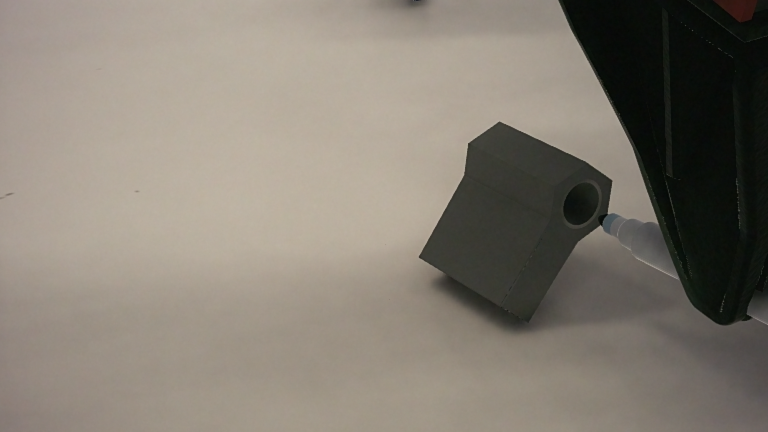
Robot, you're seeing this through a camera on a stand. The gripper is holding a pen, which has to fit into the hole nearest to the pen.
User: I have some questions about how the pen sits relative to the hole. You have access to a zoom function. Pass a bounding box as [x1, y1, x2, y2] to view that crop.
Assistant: [510, 120, 680, 290]
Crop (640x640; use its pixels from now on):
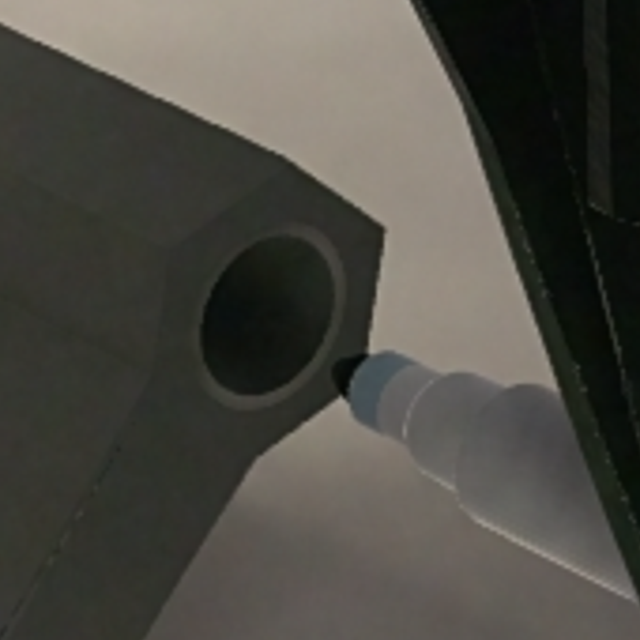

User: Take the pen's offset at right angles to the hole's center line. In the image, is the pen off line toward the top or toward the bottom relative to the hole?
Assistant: Toward the bottom

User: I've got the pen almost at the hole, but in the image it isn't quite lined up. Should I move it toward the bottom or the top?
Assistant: top

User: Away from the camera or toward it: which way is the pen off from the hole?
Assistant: away

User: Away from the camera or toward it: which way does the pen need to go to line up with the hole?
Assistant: toward

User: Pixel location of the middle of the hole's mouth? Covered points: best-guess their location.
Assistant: (267, 315)

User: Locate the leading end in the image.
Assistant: (339, 368)

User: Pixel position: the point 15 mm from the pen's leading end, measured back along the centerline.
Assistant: (498, 447)

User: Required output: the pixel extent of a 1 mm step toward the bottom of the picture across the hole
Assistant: 16.0

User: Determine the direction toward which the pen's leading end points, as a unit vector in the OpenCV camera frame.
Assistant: [-0.55, -0.32, 0.78]

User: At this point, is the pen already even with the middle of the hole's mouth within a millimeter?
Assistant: No

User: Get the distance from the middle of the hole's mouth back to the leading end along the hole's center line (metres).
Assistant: 0.0054 m

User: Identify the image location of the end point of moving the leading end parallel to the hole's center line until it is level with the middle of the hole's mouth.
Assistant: (284, 341)

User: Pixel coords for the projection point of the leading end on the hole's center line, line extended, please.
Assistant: (322, 342)

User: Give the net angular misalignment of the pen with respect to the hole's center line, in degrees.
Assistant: 0°
